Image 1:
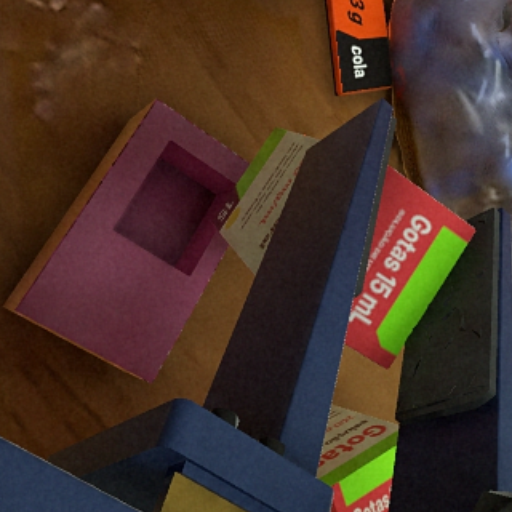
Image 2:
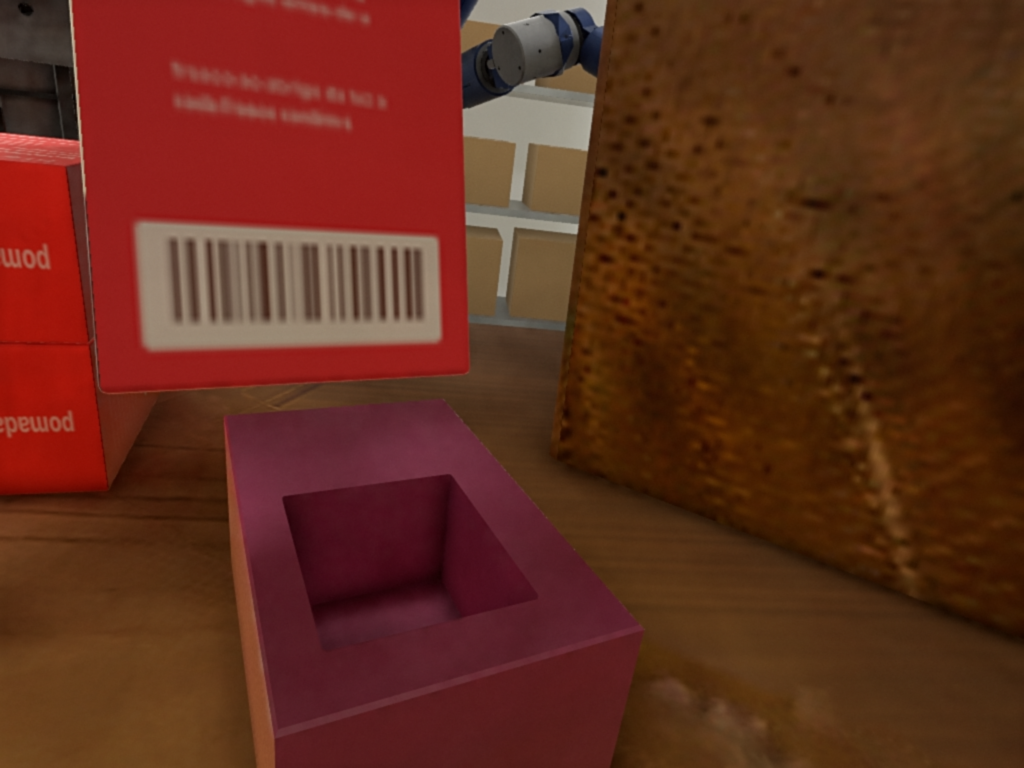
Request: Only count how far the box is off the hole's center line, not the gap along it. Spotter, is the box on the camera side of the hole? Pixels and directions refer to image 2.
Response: Yes

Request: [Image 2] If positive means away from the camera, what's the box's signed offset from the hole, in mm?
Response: -16.9 mm

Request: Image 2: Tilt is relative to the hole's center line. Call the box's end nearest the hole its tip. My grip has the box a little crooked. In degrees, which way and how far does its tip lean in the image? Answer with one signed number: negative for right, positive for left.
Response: -4°

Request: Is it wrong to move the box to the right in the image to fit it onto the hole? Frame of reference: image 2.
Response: No

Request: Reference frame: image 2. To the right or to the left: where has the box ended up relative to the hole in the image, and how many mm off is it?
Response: To the left, 17.3 mm

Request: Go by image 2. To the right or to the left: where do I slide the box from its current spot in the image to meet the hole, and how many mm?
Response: To the right, 17.3 mm

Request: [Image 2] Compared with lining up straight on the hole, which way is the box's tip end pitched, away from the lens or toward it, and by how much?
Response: Toward the lens, 18°

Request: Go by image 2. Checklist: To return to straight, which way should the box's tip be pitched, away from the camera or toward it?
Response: The tip should be pitched 18° away from the camera.

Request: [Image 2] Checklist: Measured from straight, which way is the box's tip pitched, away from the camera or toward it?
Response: The tip is pitched 18° toward the camera.
